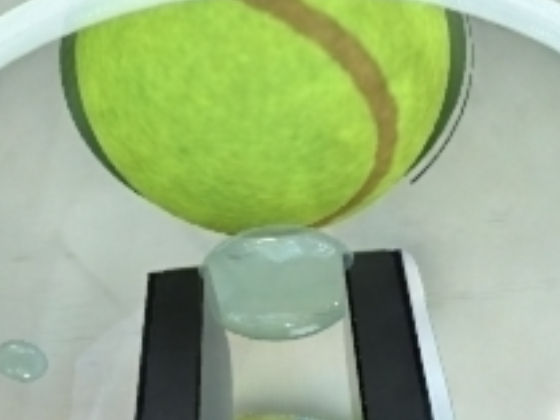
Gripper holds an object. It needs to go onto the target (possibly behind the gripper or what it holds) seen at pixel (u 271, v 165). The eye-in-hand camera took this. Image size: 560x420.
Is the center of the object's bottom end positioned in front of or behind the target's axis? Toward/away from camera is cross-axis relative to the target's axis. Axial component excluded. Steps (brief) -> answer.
Leading end at [277, 266], target at [271, 165]
Gap along the axis ≈ 16.4 mm
Pushed straight on, it lands at [271, 185]
Its miss has a component of 20.5 px away from the viewer
Scale that way ≈ 5.51 px/mm
Offset = 20.5 / 5.51 = 3.7 mm
Final answer: behind

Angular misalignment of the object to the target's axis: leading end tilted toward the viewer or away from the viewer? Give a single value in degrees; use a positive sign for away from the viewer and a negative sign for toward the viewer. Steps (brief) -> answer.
Leading end at [277, 266]
10 mm back along its center line: [281, 333]
If it were straight, that would be at [282, 326]
The difference has a component of 7.6 px away from the viewer
At about 5.35 px/mm, that's 7.6 / 5.35 = 1.4 mm
Its rear end leans asin(1.4 / 10) = 8° that way, so its leading end points toward the viewer
Final answer: -8
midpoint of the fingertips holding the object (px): [283, 308]
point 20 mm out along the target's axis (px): [279, 266]
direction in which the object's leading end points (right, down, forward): [-0.05, -0.78, 0.62]
